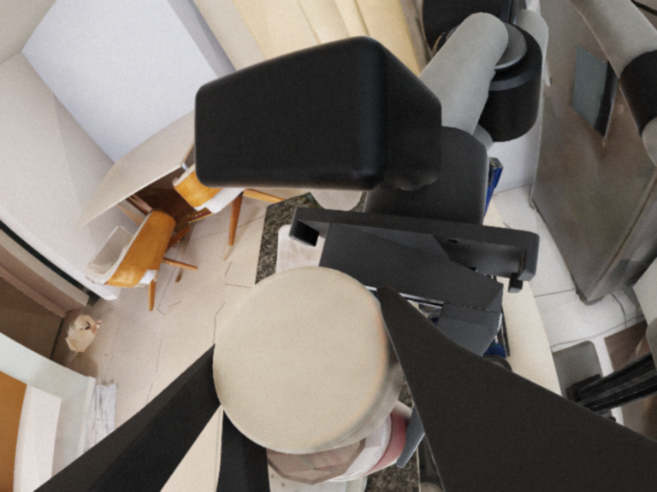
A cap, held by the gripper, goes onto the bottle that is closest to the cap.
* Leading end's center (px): [325, 372]
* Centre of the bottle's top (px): [305, 423]
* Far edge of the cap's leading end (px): [263, 352]
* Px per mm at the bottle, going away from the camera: 3.4
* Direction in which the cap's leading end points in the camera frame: [0.31, 0.53, 0.79]
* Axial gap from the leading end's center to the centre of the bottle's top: 4 mm
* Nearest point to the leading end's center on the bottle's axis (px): [298, 422]
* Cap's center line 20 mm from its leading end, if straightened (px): [288, 350]
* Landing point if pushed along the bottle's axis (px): [331, 375]
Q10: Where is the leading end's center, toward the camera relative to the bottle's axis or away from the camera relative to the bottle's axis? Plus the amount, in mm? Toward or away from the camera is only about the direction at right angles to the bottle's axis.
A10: Toward, 2 mm
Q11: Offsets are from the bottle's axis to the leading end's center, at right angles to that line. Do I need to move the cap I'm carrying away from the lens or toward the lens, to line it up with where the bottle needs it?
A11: I need to move it away from the lens.
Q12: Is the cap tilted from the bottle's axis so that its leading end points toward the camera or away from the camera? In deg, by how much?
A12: Away, 5°
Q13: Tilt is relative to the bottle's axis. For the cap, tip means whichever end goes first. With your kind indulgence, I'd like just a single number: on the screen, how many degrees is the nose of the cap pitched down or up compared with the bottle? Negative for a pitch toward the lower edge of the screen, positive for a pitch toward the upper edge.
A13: +2°
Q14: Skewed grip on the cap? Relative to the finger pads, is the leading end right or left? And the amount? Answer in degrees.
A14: 0°
